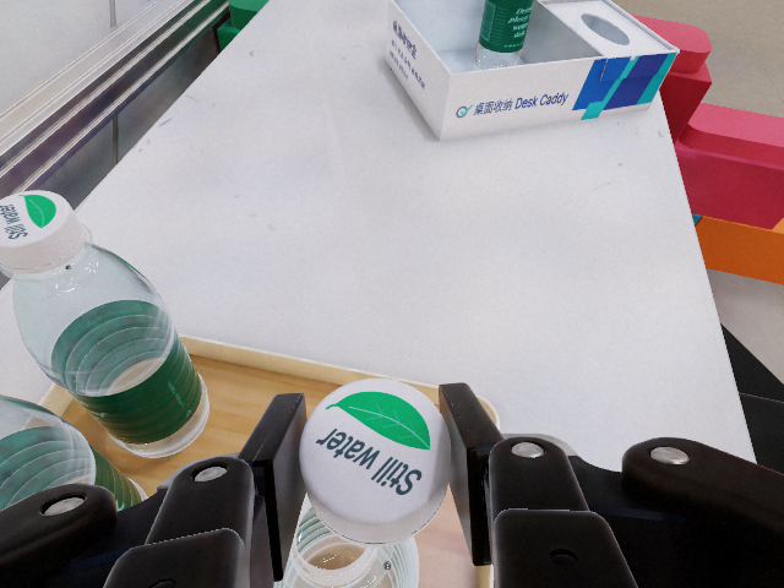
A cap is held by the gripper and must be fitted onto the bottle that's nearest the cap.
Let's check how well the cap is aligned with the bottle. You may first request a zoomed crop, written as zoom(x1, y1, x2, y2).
zoom(210, 248, 550, 588)
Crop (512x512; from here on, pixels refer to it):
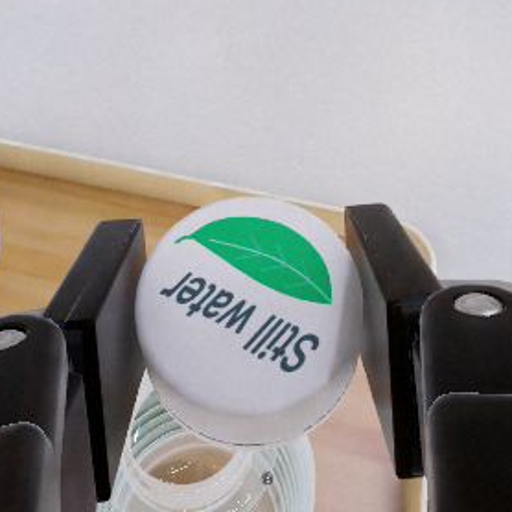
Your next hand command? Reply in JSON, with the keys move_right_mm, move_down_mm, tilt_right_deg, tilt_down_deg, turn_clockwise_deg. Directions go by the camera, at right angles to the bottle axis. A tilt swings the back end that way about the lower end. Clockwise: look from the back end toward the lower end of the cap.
{"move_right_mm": -10.6, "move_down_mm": 5.8, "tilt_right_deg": 4, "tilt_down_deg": 2, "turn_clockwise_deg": 0}
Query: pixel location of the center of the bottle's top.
(185, 414)
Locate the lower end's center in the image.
(252, 334)
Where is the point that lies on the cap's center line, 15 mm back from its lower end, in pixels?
(248, 293)
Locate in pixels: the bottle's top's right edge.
(258, 415)
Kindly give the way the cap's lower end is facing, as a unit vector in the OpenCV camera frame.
[0.01, 0.65, 0.76]
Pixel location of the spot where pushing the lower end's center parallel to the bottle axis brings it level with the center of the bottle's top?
(246, 380)
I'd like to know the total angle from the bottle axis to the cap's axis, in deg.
5°
